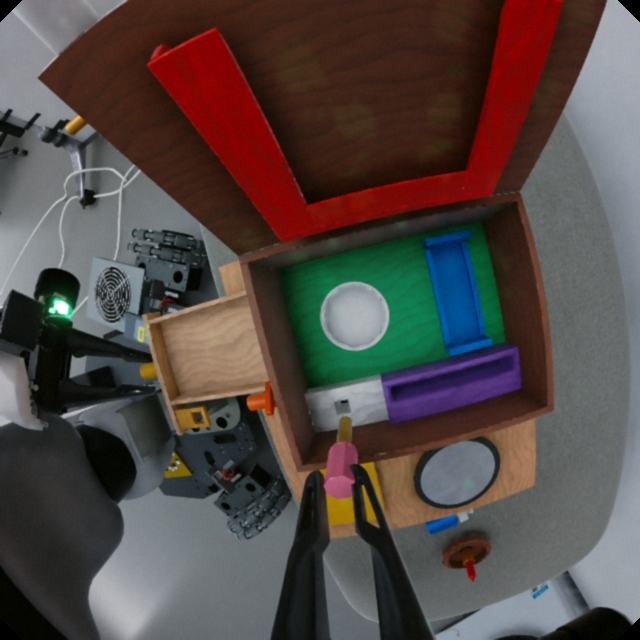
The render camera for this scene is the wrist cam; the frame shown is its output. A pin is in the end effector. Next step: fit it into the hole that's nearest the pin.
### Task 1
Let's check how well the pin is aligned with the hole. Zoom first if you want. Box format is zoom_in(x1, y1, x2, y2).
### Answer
zoom_in(290, 370, 390, 470)
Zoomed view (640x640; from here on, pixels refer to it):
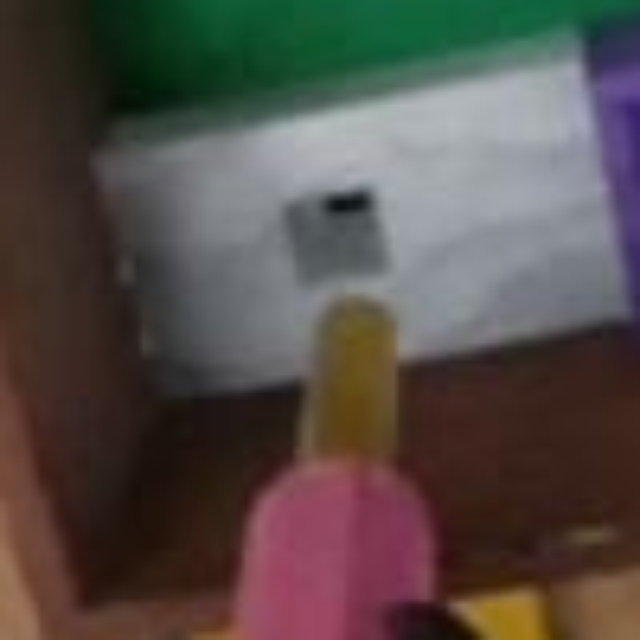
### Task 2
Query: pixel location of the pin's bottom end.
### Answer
(357, 310)
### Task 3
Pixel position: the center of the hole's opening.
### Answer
(341, 240)
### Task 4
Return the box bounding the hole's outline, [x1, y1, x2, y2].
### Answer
[285, 189, 396, 289]
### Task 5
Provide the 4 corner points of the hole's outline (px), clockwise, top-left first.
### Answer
(285, 206), (376, 189), (396, 273), (306, 289)
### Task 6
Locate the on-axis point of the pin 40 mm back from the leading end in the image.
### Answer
(333, 628)
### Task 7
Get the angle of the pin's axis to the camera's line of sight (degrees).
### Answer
29 degrees
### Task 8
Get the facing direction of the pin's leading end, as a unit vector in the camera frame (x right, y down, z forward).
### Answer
[0.11, -0.19, 0.98]
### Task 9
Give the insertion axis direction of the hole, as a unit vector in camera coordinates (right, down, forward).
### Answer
[0.15, -0.10, 0.98]
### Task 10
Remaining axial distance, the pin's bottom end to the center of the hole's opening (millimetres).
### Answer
20.0 mm
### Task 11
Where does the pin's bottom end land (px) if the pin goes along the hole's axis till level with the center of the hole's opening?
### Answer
(371, 218)
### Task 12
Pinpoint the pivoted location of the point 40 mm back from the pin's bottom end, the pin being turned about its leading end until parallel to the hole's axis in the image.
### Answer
(311, 579)
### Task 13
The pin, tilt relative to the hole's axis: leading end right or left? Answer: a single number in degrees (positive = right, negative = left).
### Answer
-3
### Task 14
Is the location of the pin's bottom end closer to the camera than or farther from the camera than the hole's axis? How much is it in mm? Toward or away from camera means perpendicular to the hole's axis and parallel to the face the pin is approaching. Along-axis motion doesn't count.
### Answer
closer, 2.5 mm
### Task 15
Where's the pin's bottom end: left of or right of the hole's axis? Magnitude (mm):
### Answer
right, 2.3 mm
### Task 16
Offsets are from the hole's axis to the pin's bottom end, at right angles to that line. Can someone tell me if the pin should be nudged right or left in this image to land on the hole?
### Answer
It should be nudged left.
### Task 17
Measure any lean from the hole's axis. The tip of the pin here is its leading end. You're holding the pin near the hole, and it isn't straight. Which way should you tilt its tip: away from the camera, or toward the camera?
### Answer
away
